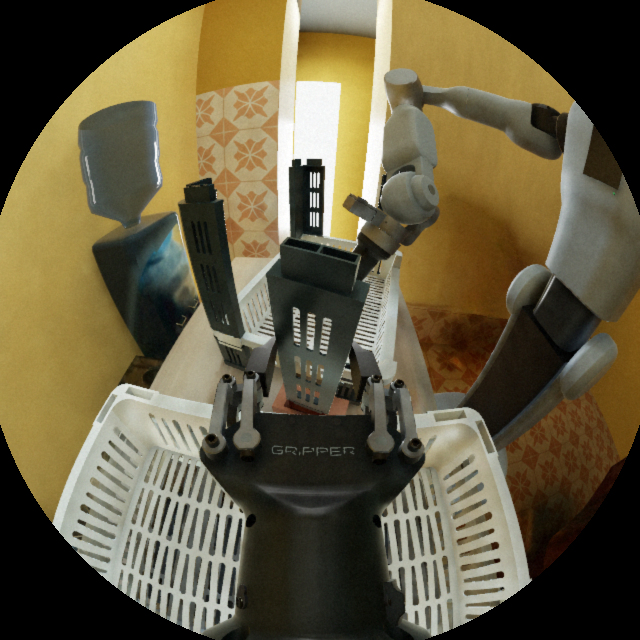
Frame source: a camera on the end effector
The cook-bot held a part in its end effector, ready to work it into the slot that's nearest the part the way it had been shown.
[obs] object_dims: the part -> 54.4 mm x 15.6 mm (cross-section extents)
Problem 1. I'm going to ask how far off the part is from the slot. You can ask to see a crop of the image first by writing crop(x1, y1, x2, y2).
crop(240, 260, 430, 450)
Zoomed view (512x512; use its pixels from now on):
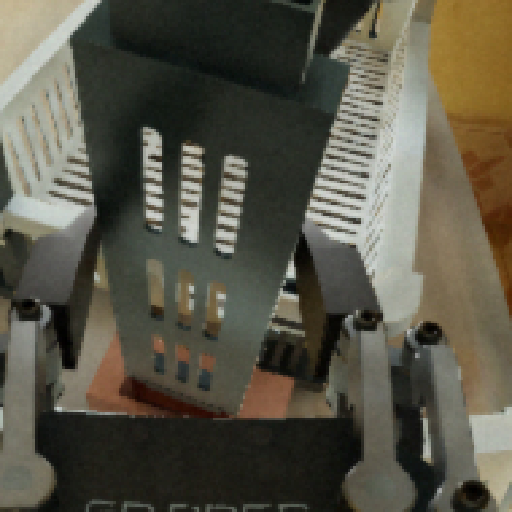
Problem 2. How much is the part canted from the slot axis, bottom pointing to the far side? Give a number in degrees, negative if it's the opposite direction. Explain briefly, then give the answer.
Bottom at [185, 393]
50 mm back along its center line: [188, 356]
If it were straight, that would be at [187, 338]
The difference has a component of 17.5 px to the near side
At about 2.04 px/mm, that's 17.5 / 2.04 = 8.6 mm
Its back end leans asin(8.6 / 50) = 10° that way, so its bottom points to the far side
Answer: +10
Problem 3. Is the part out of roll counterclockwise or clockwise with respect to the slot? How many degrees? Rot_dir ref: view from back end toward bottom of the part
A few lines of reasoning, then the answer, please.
Across its bottom, its midline runs from [148, 379] to [223, 406]
Matched to the slot, that would run from [148, 380] to [223, 405]
So it's rolled about 2° clockwise
Answer: Clockwise, 2 deg
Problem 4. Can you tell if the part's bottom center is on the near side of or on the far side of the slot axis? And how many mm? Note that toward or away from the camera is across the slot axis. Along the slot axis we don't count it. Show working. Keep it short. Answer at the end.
Bottom at [185, 393], slot at [176, 398]
Gap along the axis ≈ 6.2 mm
Pushed straight in, it lands at [185, 398]
Its miss has a component of 0.8 px to the near side
Scale that way ≈ 1.78 px/mm
Offset = 0.8 / 1.78 = 0.4 mm
Answer: Near side, 0.4 mm
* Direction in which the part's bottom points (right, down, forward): [-0.06, 0.63, 0.78]
